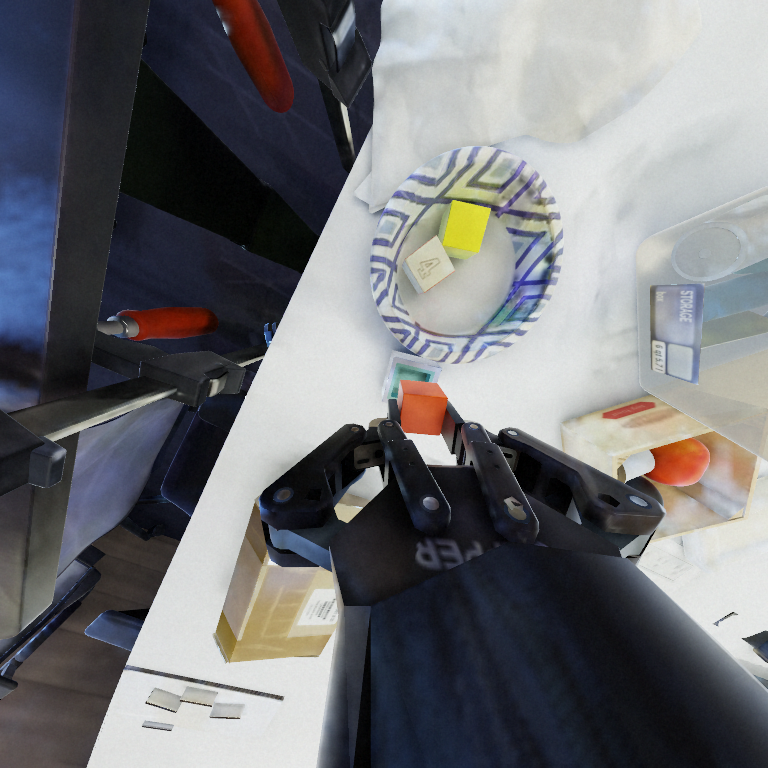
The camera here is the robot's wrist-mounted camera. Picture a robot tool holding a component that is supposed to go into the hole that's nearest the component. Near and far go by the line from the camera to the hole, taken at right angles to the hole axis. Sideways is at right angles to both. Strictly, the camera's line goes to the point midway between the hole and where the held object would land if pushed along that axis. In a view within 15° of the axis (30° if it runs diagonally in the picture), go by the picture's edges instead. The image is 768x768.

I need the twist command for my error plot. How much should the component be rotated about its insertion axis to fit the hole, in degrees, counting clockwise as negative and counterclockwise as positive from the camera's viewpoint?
-8°
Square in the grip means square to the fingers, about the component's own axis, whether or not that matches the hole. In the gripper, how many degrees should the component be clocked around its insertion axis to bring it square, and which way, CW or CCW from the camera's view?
4° CCW
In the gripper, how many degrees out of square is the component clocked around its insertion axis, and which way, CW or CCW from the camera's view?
4° CW
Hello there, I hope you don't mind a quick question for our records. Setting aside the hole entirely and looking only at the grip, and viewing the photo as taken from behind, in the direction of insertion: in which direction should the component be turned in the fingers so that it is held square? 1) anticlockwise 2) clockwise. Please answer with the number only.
1
